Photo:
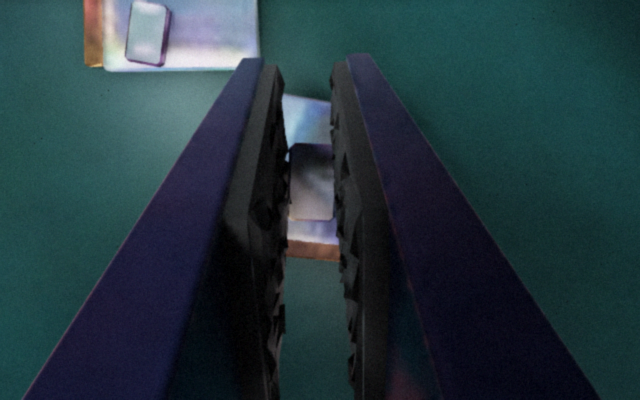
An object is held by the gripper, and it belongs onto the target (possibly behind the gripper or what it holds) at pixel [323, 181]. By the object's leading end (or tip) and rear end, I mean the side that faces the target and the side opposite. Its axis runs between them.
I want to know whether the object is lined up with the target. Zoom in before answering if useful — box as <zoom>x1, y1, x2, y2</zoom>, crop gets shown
<zoom>150, 10, 440, 300</zoom>
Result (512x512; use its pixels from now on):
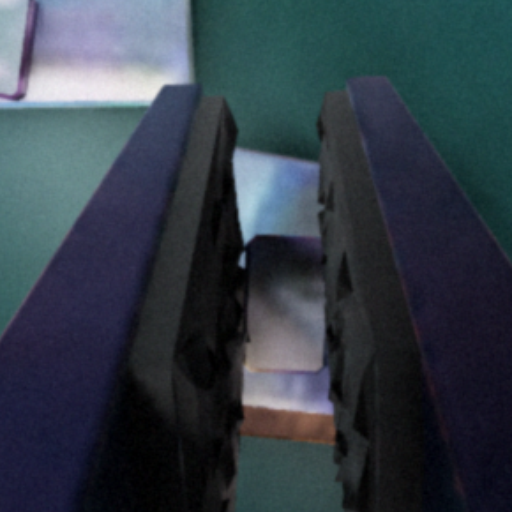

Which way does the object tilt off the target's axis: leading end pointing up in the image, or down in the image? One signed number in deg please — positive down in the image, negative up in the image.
-0.7

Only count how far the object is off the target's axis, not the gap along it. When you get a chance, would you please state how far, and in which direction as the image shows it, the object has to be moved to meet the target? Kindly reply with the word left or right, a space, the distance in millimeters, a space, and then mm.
right 2.2 mm

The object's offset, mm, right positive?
-2.2 mm

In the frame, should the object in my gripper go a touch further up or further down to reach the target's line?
down

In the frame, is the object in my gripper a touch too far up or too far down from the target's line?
up

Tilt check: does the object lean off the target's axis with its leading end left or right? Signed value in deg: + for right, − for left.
-0.5

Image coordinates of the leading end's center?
(286, 303)

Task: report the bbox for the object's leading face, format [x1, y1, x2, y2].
[241, 233, 333, 371]

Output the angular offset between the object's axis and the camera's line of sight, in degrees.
6.1°

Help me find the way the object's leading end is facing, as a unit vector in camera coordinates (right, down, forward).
[-0.01, -0.14, 0.99]

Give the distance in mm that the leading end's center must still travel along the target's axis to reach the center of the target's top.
Can't tell exactly from nearly end-on: roughly 27 to 41 mm. A look from the side would settle it.

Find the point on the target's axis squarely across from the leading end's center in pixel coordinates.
(308, 332)

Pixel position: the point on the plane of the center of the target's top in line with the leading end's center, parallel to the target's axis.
(289, 280)

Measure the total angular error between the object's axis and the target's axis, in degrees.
0.9°
